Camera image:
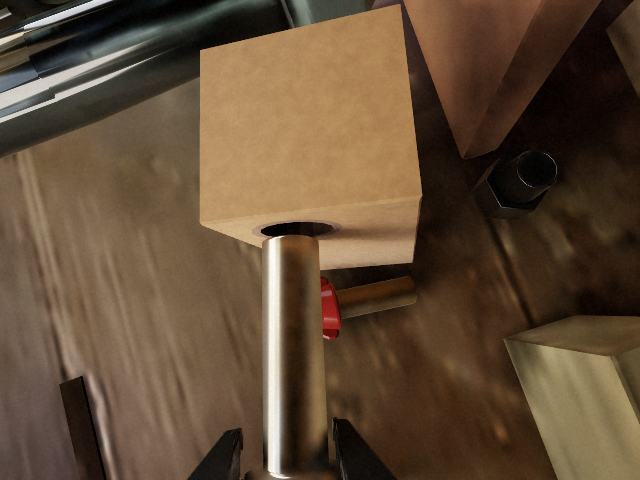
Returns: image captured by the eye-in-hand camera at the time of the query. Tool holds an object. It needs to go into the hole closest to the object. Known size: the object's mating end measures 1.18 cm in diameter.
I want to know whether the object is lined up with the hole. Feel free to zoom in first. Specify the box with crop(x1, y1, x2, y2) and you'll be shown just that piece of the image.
crop(170, 140, 500, 470)
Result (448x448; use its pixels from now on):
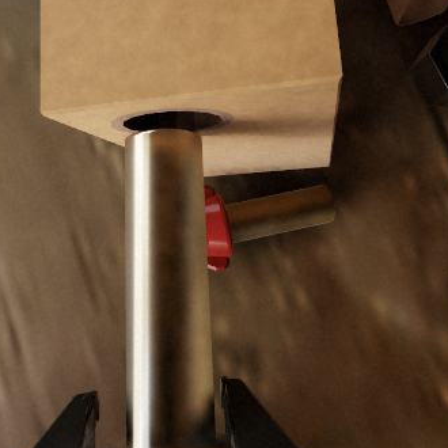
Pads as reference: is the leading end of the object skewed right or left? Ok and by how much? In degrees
1 deg right
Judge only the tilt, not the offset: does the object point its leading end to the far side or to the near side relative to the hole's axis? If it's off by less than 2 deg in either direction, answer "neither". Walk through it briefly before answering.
Leading end at [163, 137]
30 mm back along its center line: [168, 345]
If it were straight, that would be at [172, 342]
The difference has a component of 3.4 px to the near side
At about 1.57 px/mm, that's 3.4 / 1.57 = 2.2 mm
Its back end leans asin(2.2 / 30) = 4° that way, so its leading end points to the far side
=> far side
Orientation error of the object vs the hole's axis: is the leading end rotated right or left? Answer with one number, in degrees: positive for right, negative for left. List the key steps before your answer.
Leading end at [163, 137]
30 mm back along its center line: [168, 345]
If it were straight, that would be at [172, 342]
The difference has a component of 3.9 px left
At about 7.07 px/mm, that's 3.9 / 7.07 = 0.6 mm
Its back end leans asin(0.6 / 30) = 1° that way, so its leading end points right
=> 1
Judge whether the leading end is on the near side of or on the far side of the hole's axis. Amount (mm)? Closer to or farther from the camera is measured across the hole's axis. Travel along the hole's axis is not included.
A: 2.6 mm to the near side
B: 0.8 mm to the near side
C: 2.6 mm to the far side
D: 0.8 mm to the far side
C
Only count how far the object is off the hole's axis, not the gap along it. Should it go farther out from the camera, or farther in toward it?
Farther in toward the camera, 2.6 mm.
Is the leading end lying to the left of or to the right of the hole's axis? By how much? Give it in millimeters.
1.6 mm left
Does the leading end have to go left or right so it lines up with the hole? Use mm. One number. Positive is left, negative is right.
-1.6
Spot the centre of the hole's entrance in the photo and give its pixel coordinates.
[172, 122]
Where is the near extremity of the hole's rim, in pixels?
[172, 111]
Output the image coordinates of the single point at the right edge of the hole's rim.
[222, 120]
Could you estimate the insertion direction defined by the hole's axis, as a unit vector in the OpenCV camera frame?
[-0.06, -0.98, 0.18]
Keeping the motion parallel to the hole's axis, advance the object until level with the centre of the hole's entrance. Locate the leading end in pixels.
[162, 126]
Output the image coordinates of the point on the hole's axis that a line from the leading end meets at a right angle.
[173, 134]
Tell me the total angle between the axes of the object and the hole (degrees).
4
